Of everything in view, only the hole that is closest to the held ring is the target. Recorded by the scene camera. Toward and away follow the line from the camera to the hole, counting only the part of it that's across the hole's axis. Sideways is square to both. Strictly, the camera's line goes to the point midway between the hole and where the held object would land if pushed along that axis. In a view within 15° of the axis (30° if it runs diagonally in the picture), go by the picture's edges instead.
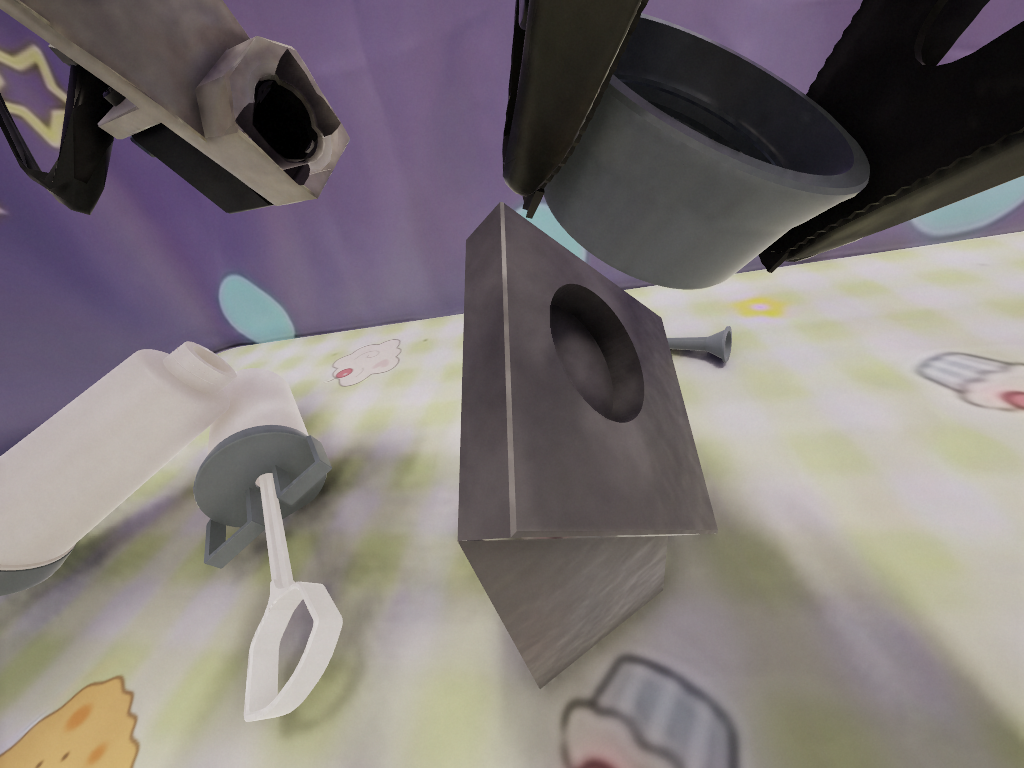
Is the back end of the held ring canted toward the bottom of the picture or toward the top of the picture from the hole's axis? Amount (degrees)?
20° up
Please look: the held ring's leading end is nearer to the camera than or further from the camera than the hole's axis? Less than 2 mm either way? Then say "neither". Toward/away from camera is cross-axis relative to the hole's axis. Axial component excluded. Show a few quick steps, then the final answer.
Leading end at (640, 212), hole at (601, 350)
Gap along the axis ≈ 24.4 mm
Pushed straight in, it lands at (526, 298)
Its miss has a component of 39.0 px nearer to the camera
Scale that way ≈ 2.46 px/mm
Offset = 39.0 / 2.46 = 15.9 mm
So: nearer
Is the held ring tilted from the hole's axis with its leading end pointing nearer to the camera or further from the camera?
further
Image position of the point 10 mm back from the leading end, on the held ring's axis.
(687, 137)
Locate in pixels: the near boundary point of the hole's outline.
(569, 378)
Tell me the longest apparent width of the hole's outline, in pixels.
151
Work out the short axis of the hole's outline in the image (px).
73
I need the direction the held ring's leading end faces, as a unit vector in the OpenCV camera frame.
[-0.24, 0.48, 0.84]
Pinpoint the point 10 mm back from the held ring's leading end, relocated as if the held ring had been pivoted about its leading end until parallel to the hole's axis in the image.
(712, 157)
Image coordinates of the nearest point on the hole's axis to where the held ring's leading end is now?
(713, 294)
